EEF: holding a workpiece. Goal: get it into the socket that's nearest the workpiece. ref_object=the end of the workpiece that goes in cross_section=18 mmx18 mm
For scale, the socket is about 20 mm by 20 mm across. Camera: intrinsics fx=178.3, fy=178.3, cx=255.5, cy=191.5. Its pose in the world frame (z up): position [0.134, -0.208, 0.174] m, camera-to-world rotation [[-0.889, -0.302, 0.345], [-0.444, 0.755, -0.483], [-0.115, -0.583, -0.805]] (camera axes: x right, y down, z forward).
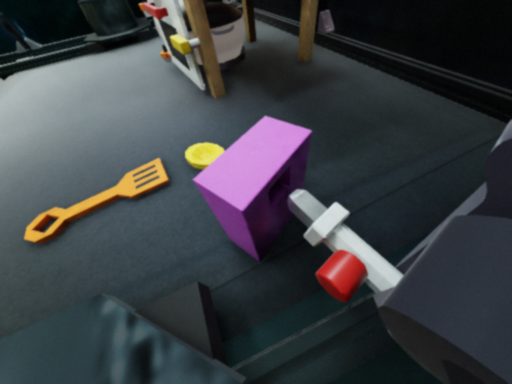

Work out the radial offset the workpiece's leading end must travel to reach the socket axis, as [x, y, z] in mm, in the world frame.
[0.3, 1.4, 2.4]

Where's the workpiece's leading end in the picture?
x=291, y=194

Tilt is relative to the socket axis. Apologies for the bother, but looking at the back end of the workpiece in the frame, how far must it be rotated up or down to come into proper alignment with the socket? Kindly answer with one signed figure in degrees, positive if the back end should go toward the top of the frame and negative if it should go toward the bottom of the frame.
+15.2°

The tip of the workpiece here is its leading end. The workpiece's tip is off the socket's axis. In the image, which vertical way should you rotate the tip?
Down

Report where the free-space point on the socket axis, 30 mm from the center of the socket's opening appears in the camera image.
x=336, y=217

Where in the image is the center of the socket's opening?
x=280, y=189

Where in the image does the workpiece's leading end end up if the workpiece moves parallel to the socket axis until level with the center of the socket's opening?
x=281, y=189

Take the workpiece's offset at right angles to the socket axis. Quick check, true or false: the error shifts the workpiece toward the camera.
False

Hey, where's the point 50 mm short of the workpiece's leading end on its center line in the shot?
x=378, y=273

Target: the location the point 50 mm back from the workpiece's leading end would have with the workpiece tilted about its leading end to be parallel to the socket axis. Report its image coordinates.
x=399, y=249

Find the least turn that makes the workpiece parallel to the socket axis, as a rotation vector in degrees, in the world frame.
[2, 9, 12]

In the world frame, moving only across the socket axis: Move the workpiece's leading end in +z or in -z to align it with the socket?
+z

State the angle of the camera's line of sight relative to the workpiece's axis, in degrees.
76.9°
